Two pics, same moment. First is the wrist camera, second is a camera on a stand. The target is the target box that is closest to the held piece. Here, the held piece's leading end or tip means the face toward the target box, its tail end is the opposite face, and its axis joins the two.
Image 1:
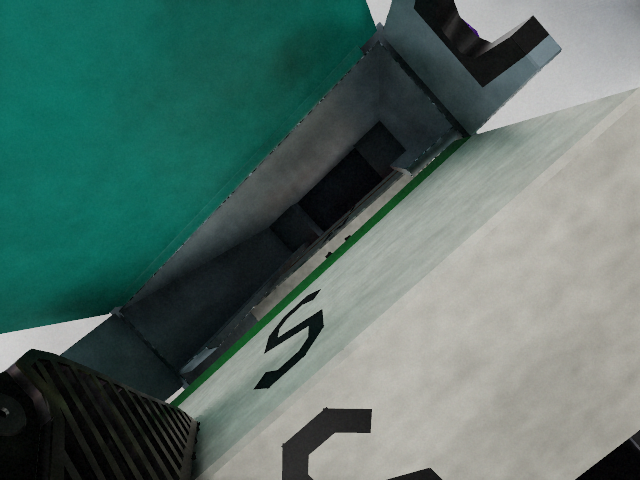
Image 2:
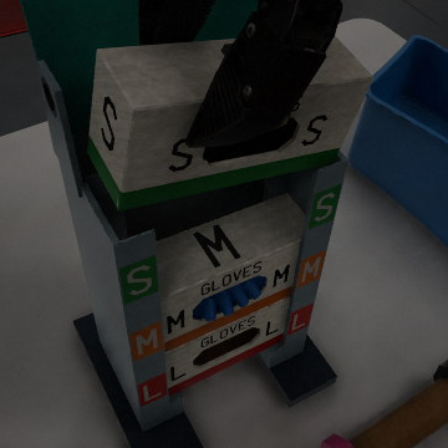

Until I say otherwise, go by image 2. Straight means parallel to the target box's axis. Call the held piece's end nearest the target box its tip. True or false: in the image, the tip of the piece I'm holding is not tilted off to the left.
False
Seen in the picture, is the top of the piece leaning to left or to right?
right
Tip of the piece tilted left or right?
Left
